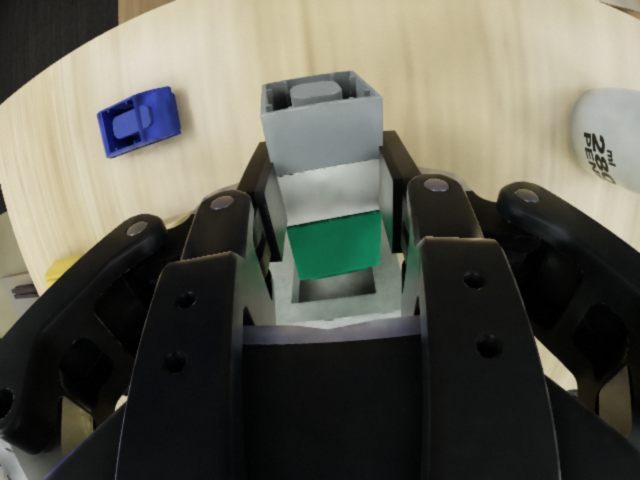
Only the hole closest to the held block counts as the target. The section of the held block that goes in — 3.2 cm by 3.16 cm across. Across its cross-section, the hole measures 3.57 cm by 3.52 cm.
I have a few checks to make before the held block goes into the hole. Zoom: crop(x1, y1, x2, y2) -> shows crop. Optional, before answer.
crop(160, 40, 540, 420)
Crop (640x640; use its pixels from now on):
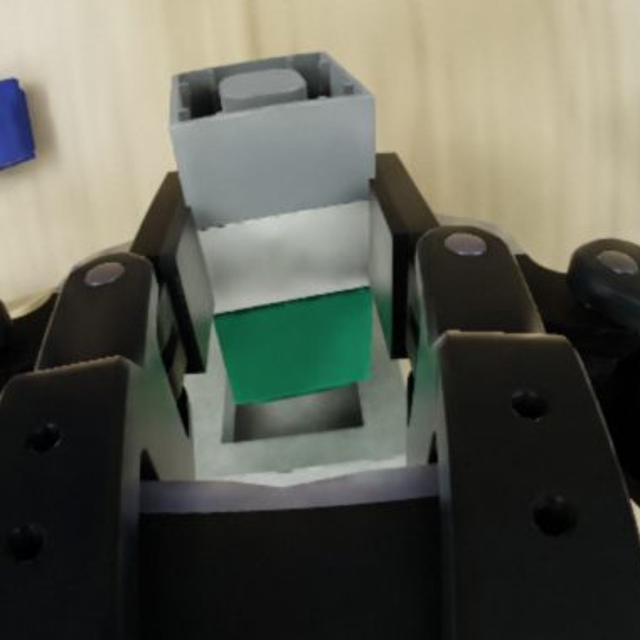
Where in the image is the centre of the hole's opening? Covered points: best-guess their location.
[290, 380]
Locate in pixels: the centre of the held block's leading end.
[293, 357]
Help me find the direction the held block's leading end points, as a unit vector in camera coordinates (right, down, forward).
[0.11, 0.71, 0.70]
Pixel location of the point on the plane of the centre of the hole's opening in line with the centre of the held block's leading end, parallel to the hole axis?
[297, 374]
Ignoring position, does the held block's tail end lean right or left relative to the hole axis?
Right
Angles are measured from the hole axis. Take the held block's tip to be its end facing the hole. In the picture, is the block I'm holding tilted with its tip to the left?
Yes
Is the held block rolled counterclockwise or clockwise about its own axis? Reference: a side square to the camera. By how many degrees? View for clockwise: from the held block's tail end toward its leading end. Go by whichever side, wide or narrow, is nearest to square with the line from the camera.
6° counterclockwise
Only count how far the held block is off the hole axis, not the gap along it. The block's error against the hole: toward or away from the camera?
Away
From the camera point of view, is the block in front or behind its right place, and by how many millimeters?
Behind, 1 mm
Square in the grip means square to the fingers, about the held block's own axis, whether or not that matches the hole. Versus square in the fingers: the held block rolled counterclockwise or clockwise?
Counterclockwise
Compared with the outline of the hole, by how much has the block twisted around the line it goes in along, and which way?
Anticlockwise, 9°.
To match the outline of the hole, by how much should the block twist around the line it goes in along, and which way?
Clockwise, 9°.
